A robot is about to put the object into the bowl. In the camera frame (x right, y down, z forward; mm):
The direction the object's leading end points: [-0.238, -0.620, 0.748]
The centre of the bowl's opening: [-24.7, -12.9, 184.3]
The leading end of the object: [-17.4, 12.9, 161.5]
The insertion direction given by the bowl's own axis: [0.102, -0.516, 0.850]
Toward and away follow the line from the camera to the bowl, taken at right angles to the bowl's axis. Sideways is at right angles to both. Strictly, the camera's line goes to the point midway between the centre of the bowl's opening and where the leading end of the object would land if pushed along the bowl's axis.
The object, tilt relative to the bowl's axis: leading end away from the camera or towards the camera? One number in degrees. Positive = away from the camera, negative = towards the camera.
0
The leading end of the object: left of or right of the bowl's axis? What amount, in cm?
right, 1.4 cm
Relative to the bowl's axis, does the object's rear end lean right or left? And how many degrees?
right, 21 degrees
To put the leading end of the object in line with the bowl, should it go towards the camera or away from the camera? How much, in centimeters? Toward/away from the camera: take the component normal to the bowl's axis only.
towards, 0.6 cm
